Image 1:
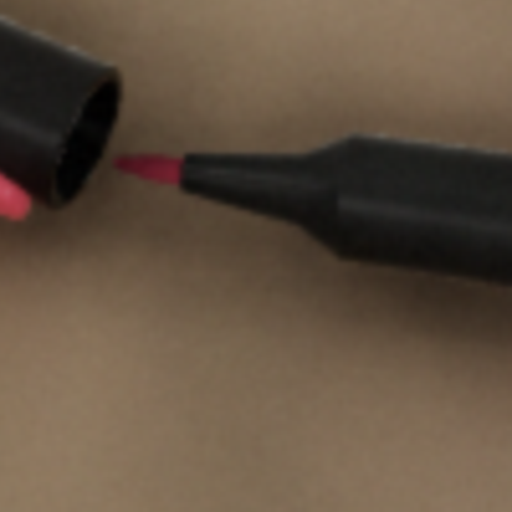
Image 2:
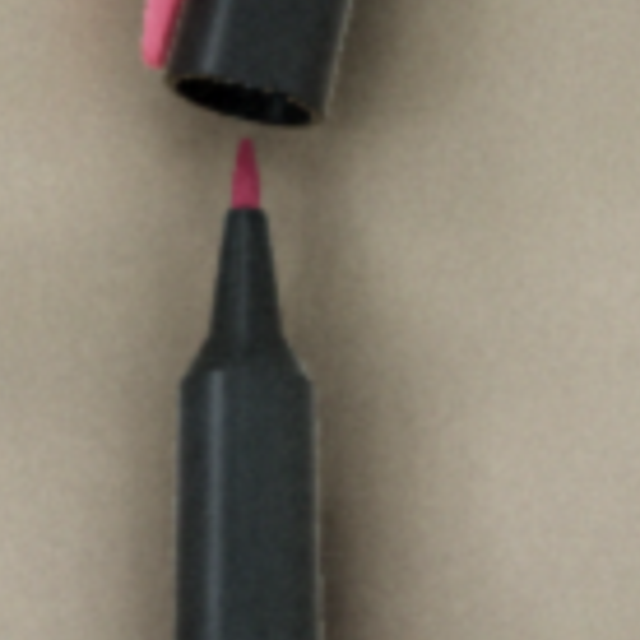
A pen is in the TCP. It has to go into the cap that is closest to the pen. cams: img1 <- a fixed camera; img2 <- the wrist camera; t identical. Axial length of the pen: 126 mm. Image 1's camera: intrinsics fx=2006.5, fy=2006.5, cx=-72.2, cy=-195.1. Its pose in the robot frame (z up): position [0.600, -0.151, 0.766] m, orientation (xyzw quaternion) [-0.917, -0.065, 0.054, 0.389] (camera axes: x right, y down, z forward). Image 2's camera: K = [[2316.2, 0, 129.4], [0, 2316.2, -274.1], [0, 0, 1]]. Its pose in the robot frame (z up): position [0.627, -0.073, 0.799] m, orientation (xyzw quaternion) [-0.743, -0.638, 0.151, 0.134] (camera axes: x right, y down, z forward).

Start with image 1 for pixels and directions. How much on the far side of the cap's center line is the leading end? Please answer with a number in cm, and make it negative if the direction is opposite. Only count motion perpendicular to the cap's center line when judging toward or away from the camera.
0.20

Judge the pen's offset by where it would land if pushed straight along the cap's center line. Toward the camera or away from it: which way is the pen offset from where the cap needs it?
Away

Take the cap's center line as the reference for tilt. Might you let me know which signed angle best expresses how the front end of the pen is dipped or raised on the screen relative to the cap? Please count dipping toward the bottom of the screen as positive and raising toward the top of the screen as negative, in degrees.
+16°
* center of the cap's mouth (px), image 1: [87, 139]
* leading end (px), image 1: [112, 161]
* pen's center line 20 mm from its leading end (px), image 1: [413, 205]
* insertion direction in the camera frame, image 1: [-0.85, -0.33, 0.41]
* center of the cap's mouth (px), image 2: [243, 102]
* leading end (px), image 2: [246, 137]
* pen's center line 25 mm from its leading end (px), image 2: [246, 547]
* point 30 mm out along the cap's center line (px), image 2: [126, 596]
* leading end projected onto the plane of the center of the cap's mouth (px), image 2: [252, 112]
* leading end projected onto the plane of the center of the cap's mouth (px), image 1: [90, 151]

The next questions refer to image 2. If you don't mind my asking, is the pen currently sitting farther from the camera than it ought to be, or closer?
farther

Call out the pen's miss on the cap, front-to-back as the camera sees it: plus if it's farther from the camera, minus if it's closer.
+2.0 mm

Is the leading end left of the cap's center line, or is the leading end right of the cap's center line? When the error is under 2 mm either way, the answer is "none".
none

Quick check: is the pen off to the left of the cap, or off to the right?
It's off to the right.
